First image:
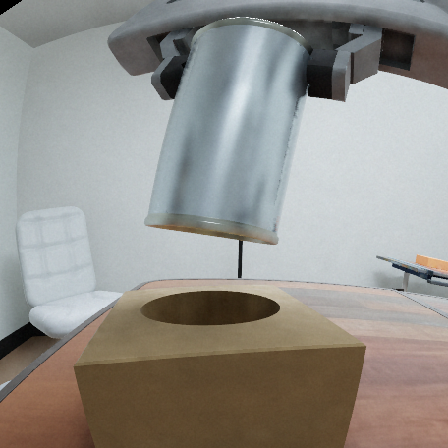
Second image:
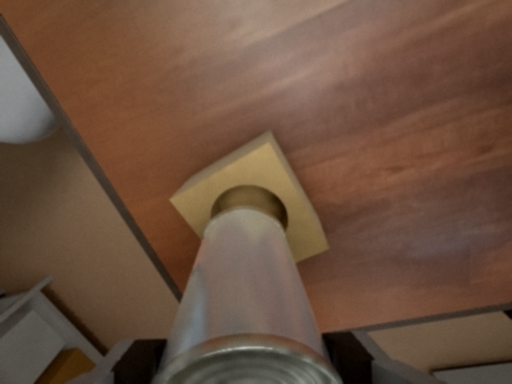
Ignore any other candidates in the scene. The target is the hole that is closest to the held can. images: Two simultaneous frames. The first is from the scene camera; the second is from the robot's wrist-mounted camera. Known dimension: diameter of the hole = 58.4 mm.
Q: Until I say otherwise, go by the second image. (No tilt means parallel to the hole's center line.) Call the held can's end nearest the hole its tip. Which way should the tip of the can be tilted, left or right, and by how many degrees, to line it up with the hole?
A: Right, 6 degrees

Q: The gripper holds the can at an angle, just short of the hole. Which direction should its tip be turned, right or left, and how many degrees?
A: Right, 6 degrees

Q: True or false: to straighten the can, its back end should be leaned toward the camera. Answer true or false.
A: false

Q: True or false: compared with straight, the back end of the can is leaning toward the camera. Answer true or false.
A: true

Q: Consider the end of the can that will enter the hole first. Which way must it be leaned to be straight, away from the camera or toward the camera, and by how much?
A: Toward the camera, 8°
